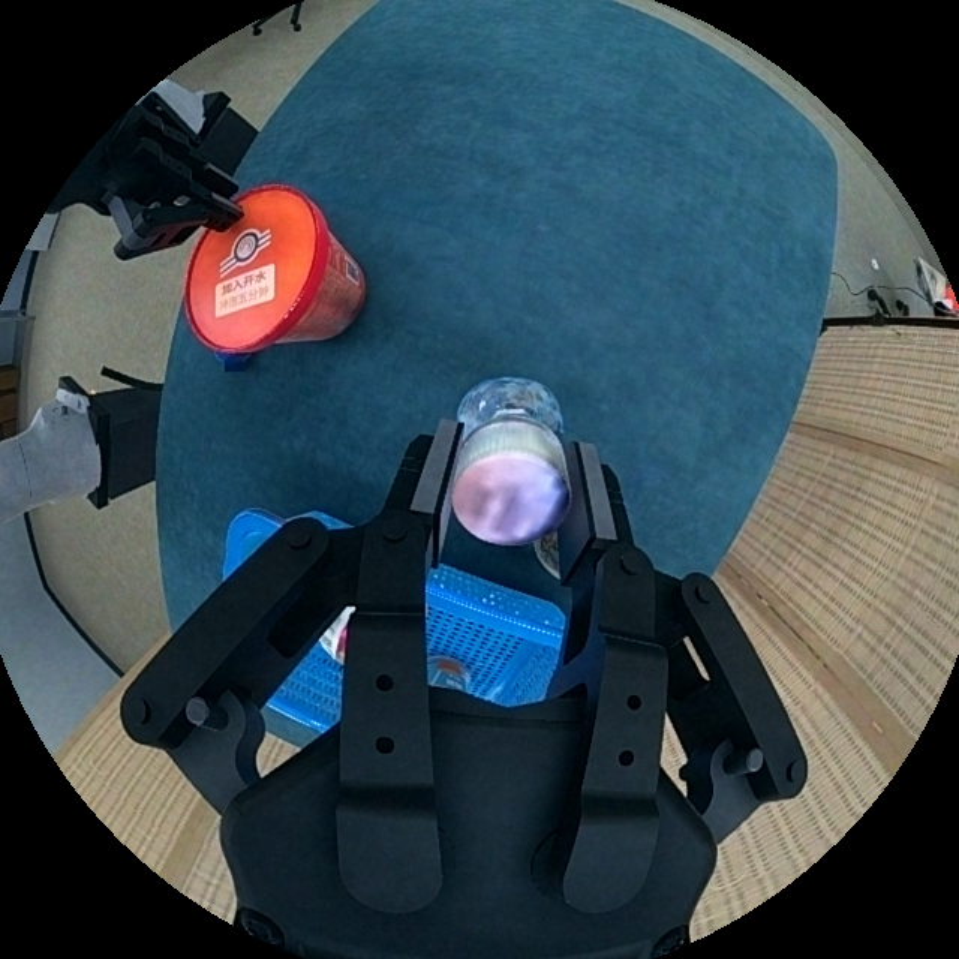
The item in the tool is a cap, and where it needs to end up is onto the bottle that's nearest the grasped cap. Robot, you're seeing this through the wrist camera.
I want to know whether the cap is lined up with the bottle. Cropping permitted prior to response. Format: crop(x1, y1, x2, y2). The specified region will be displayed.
crop(410, 380, 580, 550)
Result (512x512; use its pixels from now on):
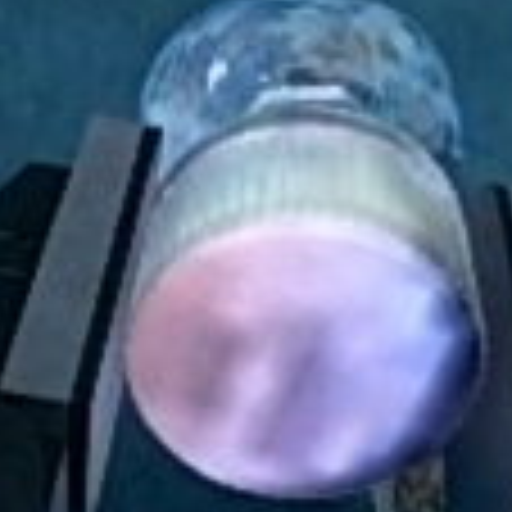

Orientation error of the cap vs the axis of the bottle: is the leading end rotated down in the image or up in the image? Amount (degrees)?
18° up

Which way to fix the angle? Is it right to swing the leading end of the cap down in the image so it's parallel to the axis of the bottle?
yes

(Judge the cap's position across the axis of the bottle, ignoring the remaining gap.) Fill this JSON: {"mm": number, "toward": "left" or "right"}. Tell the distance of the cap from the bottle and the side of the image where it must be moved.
{"mm": 2.5, "toward": "right"}

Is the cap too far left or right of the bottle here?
left
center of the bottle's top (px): [312, 197]
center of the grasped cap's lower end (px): [304, 250]
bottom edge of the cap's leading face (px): [300, 376]
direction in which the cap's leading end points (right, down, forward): [0.07, -0.57, 0.82]

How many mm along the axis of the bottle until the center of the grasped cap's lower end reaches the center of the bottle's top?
Unclear when looking along the axis: roughly 19 to 34 mm. A look from the side would settle it.
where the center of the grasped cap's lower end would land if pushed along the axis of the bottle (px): [293, 192]
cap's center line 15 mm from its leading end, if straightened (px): [313, 292]
